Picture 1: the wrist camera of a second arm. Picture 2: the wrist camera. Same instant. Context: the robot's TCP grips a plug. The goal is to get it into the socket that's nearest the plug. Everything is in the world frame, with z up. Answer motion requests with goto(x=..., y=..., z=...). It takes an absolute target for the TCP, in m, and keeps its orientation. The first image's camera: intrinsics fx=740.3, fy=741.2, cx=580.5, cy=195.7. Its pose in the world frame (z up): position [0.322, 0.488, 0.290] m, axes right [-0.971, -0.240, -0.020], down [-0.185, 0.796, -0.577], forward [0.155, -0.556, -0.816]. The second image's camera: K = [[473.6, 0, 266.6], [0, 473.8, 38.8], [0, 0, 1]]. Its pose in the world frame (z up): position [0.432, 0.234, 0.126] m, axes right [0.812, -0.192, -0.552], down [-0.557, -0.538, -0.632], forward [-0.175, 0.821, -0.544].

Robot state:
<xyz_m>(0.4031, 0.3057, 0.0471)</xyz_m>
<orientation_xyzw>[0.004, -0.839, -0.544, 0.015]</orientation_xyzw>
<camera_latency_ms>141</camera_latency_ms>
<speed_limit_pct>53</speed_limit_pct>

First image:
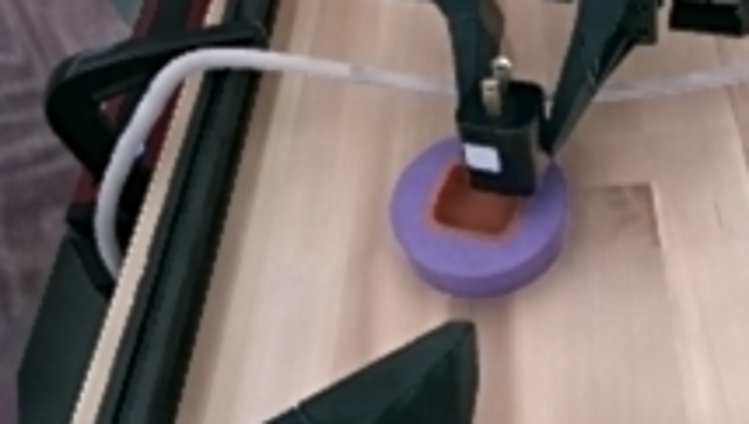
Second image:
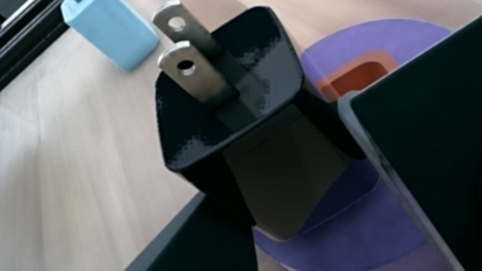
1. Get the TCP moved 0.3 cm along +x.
goto(x=0.4061, y=0.3057, z=0.0471)
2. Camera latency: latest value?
141 ms
